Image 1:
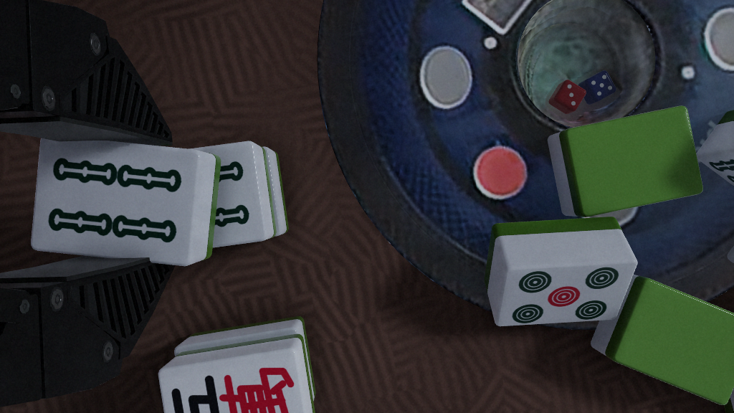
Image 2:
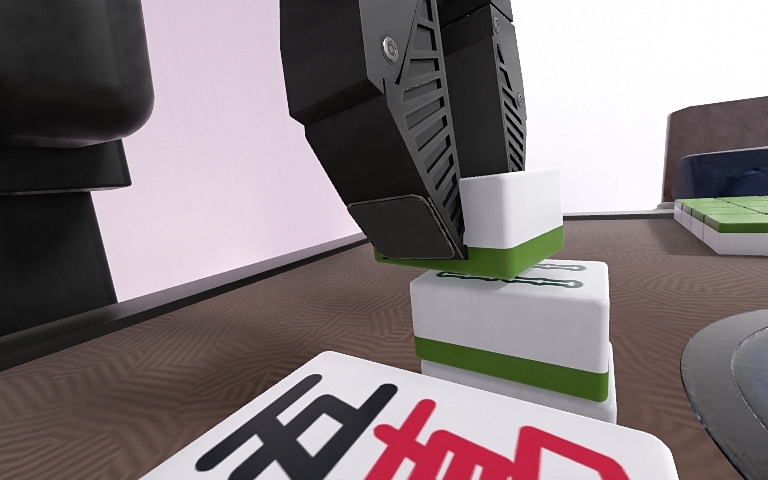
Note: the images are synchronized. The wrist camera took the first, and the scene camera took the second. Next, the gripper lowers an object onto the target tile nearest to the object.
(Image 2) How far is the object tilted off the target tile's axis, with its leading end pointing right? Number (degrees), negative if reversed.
1
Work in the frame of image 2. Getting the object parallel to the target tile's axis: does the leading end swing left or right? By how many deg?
left, 1°
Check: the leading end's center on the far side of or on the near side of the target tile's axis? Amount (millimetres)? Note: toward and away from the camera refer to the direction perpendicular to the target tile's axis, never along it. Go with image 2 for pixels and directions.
far side, 6 mm
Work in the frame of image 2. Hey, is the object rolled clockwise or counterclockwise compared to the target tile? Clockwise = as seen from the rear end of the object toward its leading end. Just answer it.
clockwise
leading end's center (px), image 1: (145,200)
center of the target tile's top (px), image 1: (190,199)
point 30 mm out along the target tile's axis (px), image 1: (161,198)
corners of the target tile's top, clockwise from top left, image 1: (112,158), (254,139), (267,240), (126,259)
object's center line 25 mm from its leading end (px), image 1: (114,200)
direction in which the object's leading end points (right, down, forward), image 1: [0.01, -0.02, 1.00]
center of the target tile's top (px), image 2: (507,271)
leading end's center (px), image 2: (463,256)
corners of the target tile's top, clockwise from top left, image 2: (406,281), (452,254), (608,260), (610,301)
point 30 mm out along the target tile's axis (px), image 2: (504,168)
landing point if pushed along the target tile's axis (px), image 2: (464,266)
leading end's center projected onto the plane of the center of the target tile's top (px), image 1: (149,200)
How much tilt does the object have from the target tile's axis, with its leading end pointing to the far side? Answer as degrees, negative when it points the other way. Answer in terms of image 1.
-1
